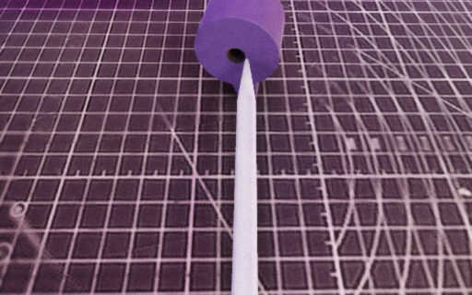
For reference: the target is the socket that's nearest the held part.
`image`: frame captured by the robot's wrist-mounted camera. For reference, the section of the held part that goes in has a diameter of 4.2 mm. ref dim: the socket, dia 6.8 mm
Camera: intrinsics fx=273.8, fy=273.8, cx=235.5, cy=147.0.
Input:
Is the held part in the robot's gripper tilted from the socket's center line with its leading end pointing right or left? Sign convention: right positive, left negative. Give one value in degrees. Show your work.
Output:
Leading end at [246, 59]
50 mm back along its center line: [245, 191]
If it were straight, that would be at [218, 186]
The difference has a component of 27.9 px right
At about 3.52 px/mm, that's 27.9 / 3.52 = 7.9 mm
Its rear end leans asin(7.9 / 50) = 9° that way, so its leading end points left
Answer: -9

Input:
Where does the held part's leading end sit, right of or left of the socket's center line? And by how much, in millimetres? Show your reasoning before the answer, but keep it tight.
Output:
Leading end at [246, 59], socket at [236, 55]
Gap along the axis ≈ 0.8 mm
Pushed straight in, it lands at [247, 57]
Its miss has a component of 11.2 px right
Scale that way ≈ 2.72 px/mm
Offset = 11.2 / 2.72 = 4.1 mm
Answer: 4.1 mm right

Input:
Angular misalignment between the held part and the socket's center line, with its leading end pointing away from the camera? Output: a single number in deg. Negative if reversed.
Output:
-1

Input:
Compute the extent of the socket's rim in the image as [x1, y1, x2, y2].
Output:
[227, 48, 245, 62]

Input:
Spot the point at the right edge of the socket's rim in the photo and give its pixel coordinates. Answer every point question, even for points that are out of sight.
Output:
[245, 58]

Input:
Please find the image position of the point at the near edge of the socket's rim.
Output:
[237, 48]

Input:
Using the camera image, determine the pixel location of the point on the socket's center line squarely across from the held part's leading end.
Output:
[235, 57]
